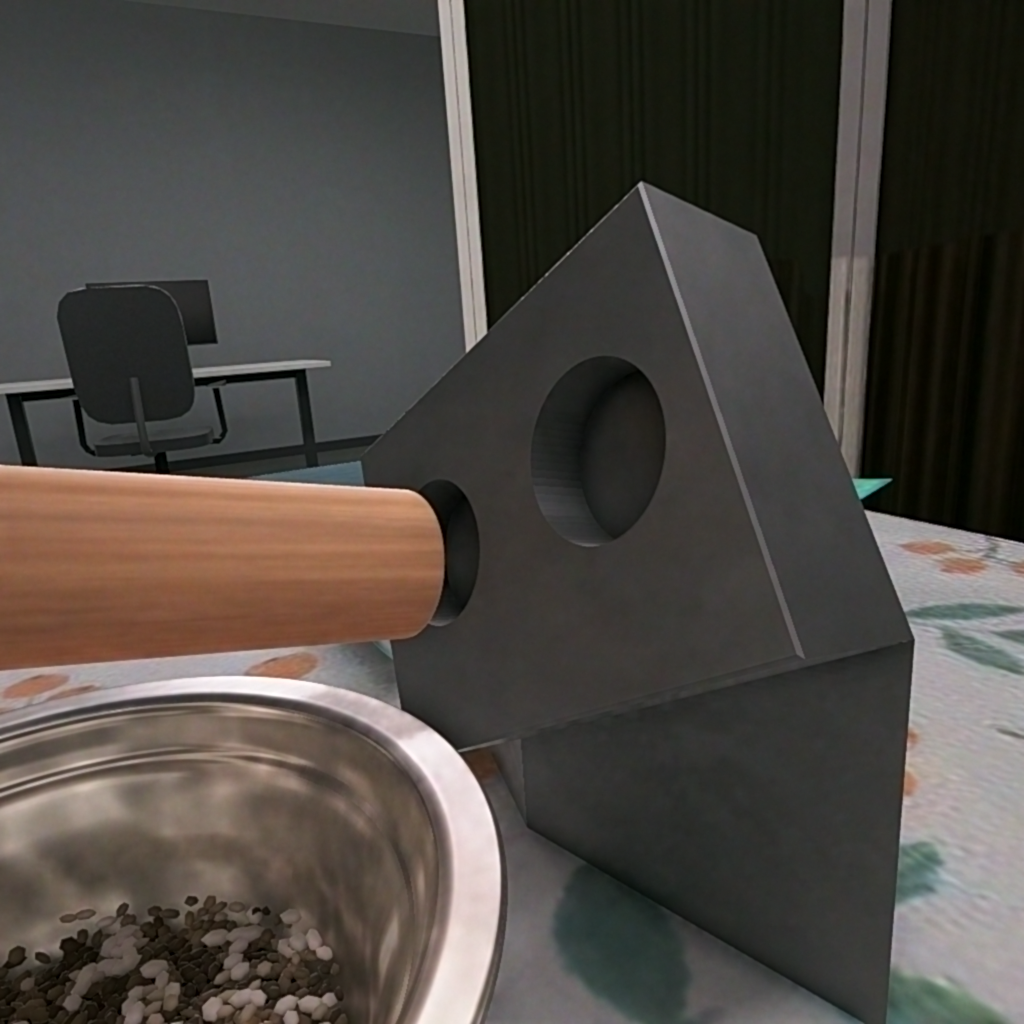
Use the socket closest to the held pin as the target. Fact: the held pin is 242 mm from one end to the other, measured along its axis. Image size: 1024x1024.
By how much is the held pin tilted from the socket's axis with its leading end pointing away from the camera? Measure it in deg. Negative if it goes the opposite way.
-1
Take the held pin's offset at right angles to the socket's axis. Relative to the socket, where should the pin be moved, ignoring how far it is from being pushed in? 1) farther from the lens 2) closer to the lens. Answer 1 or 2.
1
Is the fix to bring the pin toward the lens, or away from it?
Away from the lens, 4 mm.
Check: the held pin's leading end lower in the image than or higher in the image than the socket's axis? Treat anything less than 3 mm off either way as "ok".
ok
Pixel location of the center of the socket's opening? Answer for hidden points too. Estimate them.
(437, 552)
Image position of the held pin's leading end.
(407, 563)
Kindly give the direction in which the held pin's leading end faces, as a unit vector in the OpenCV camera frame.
[0.78, 0.03, 0.62]
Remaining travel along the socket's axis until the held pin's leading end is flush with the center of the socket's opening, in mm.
9 mm
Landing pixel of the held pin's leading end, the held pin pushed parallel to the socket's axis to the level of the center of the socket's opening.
(448, 563)
